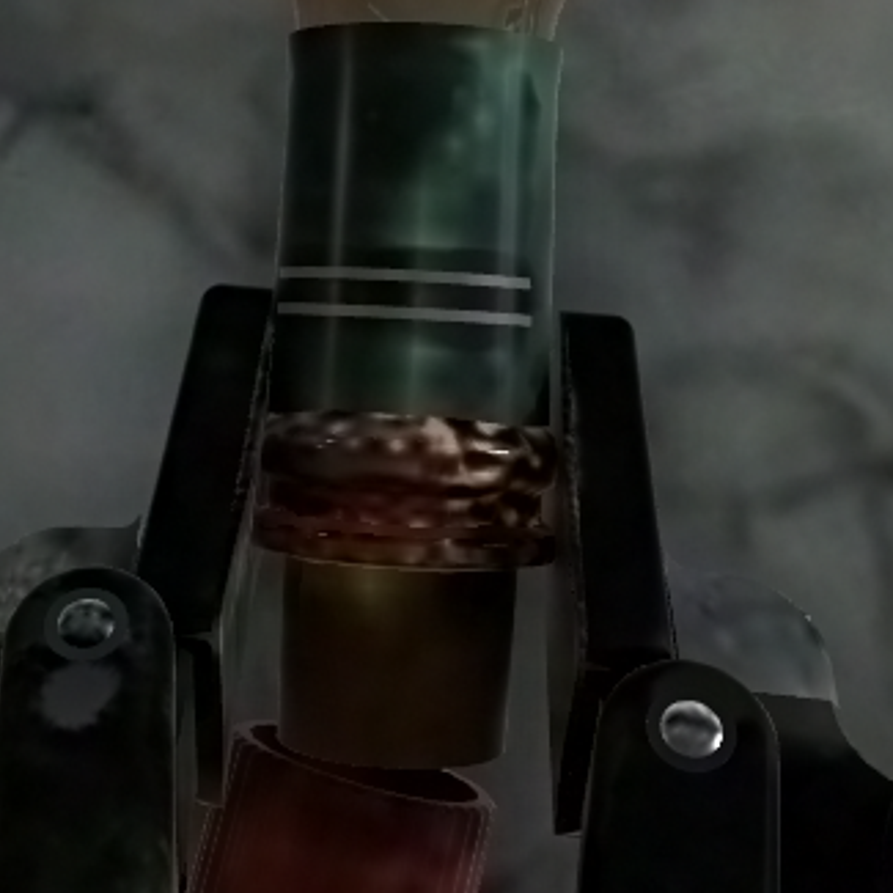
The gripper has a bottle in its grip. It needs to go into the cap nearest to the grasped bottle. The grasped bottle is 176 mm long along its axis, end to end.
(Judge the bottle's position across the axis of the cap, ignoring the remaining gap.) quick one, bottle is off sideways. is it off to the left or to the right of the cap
to the right

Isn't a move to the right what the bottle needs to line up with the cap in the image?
No

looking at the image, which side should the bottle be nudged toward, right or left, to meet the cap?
left

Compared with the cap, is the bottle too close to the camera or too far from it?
Too close

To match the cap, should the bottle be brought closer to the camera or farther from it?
Farther

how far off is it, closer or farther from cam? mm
closer, 4.7 mm

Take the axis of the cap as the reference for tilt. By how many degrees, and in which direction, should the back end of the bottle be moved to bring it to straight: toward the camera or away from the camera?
2.8°, away from the camera

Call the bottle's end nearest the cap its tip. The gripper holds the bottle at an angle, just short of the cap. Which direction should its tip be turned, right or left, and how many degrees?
Left, 11.6 degrees

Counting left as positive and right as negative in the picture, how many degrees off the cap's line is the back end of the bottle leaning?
11.6°
